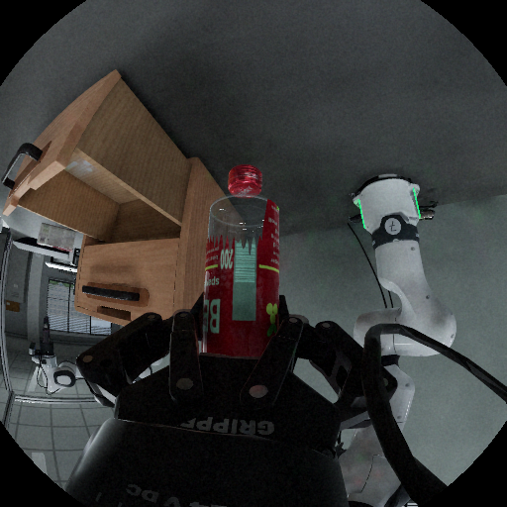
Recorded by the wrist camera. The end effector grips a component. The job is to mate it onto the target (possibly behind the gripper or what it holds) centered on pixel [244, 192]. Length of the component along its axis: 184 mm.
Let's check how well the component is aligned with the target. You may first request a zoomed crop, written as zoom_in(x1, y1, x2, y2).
zoom_in(170, 140, 330, 300)
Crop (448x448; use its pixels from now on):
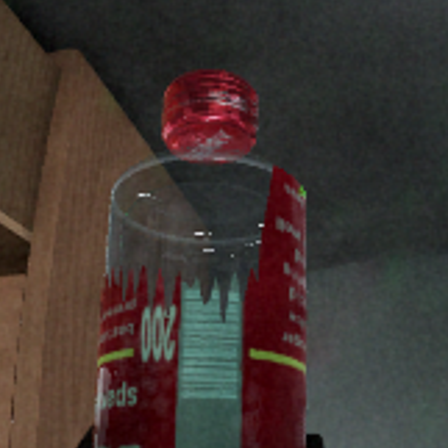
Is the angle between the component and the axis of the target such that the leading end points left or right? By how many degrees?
0°
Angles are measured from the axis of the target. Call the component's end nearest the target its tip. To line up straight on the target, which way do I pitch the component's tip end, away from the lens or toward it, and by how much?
Toward the lens, 3°
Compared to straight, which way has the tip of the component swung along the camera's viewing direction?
Away from the camera
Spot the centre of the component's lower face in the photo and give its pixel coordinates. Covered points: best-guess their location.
[208, 191]
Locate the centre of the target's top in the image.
[208, 146]
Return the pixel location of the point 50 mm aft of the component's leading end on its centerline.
[201, 365]
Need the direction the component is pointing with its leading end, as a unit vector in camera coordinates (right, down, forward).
[0.02, -0.96, 0.29]
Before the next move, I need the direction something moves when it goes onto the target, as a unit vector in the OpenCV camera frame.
[0.02, -0.97, 0.23]
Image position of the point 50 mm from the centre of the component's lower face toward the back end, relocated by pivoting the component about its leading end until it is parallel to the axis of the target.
[201, 367]
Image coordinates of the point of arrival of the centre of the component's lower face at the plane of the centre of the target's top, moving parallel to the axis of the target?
[210, 148]
